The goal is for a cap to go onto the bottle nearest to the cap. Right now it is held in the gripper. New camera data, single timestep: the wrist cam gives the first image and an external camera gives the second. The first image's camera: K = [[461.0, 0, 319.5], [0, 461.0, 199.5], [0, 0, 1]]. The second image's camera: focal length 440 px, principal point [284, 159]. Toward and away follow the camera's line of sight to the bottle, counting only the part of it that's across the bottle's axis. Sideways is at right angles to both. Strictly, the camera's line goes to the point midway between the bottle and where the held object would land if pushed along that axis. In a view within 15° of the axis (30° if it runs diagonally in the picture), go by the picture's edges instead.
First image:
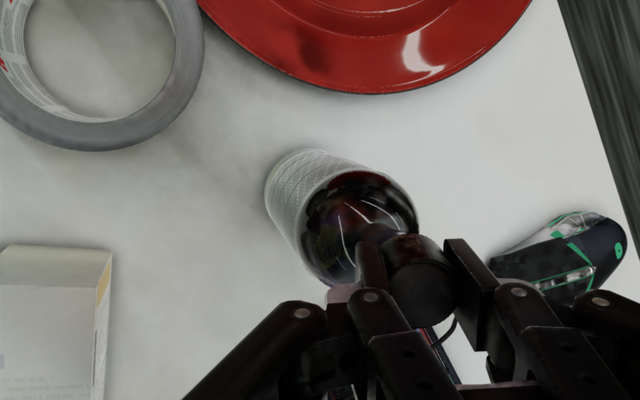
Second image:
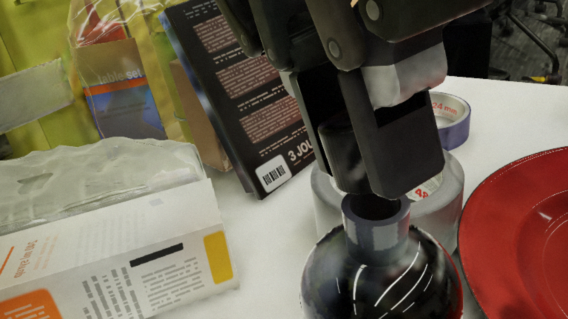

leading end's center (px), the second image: [376, 172]
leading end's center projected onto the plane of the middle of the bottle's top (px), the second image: [378, 201]
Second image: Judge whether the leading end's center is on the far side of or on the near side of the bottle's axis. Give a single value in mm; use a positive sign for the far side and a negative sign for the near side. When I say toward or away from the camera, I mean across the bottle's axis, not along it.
1
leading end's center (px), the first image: [407, 266]
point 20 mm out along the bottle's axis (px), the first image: [420, 279]
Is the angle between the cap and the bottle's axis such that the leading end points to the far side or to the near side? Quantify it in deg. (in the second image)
8° to the near side
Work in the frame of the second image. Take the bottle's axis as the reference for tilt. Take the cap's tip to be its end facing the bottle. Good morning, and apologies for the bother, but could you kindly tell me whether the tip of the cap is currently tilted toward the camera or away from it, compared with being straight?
Toward
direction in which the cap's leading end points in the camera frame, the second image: [0.36, 0.87, 0.33]
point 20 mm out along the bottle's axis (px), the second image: [372, 151]
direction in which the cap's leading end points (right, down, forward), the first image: [-0.03, -0.35, 0.94]
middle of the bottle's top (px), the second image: [375, 203]
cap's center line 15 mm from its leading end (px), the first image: [416, 288]
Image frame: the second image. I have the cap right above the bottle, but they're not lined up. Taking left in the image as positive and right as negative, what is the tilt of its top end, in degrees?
14°
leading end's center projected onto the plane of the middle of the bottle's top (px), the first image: [394, 255]
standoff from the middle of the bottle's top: 11 mm
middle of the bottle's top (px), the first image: [395, 259]
